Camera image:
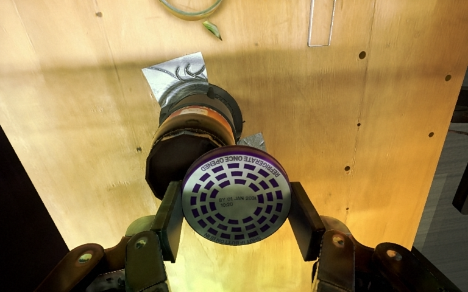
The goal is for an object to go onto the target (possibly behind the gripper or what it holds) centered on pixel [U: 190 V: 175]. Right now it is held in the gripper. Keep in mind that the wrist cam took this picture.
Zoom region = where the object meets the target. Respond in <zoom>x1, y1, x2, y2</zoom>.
<zoom>80, 32, 340, 292</zoom>
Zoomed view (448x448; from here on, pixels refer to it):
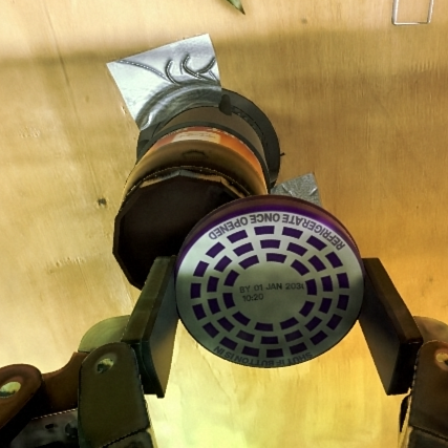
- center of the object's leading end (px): [269, 280]
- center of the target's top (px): [189, 246]
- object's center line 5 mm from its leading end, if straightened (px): [270, 288]
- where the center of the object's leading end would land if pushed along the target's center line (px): [264, 251]
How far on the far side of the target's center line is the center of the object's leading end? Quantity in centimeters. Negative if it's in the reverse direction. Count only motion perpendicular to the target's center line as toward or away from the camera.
0.24
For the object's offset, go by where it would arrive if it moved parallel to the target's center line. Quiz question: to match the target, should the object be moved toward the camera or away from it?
Toward it
